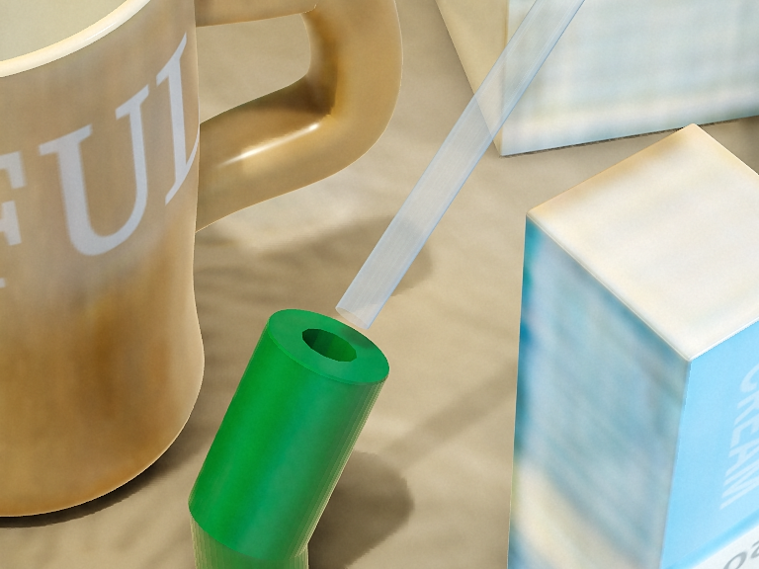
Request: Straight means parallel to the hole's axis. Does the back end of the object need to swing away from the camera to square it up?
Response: No
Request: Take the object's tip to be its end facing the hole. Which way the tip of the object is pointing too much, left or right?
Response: It points too much to the left.
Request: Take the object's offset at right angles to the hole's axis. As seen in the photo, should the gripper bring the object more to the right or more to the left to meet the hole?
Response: It should bring it more to the left.
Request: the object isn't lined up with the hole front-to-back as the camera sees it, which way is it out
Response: back, away from the camera
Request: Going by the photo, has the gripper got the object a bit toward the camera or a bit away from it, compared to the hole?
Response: A bit away from the camera, 5.8 mm.
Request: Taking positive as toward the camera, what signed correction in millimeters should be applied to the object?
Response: +5.8 mm
